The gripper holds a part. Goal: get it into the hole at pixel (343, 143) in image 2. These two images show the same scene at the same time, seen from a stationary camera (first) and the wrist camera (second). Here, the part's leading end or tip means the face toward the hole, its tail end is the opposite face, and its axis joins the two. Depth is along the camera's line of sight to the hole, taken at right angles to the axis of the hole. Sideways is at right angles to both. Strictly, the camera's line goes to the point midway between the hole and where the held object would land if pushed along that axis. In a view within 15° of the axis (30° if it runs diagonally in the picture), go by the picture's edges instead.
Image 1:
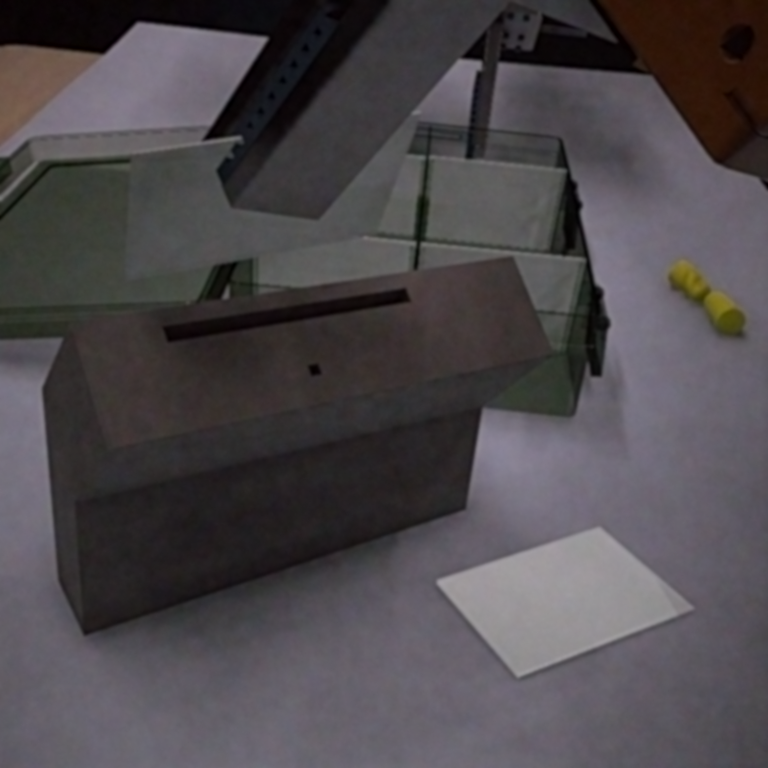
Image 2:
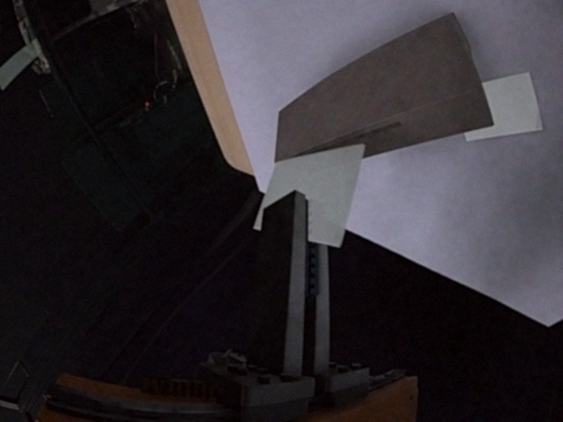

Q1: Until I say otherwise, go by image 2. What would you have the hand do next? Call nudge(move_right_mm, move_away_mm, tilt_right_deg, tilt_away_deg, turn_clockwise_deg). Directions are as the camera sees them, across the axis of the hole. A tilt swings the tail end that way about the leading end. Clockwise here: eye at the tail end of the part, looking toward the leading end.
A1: nudge(14.9, 2.9, 12, 3, -1)
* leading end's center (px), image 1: [256, 255]
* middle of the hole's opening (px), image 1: [294, 313]
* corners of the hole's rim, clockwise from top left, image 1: [161, 326], [406, 287], [411, 302], [167, 343]
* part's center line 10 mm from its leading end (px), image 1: [263, 227]
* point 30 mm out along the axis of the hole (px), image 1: [344, 253]
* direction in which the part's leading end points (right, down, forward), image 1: [-0.25, 0.52, 0.81]
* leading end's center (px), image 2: [312, 154]
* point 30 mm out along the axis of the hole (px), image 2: [342, 202]
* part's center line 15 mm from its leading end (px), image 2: [304, 183]
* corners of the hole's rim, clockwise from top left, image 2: [298, 157], [398, 121], [403, 125], [304, 159]
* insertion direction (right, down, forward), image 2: [0.07, -0.99, 0.15]
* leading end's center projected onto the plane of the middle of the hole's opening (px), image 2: [313, 139]
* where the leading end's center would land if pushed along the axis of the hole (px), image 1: [246, 270]
